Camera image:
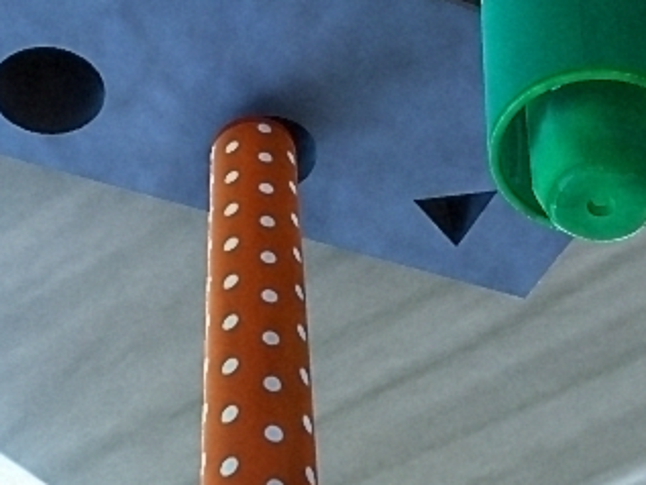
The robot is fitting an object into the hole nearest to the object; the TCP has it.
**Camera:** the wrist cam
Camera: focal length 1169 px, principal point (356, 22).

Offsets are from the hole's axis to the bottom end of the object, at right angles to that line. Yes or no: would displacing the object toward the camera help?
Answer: No

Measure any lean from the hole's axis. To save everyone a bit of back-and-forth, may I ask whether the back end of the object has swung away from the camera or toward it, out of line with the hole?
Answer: Toward

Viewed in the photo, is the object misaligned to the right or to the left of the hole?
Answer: Left

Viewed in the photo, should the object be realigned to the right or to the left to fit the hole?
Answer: Right
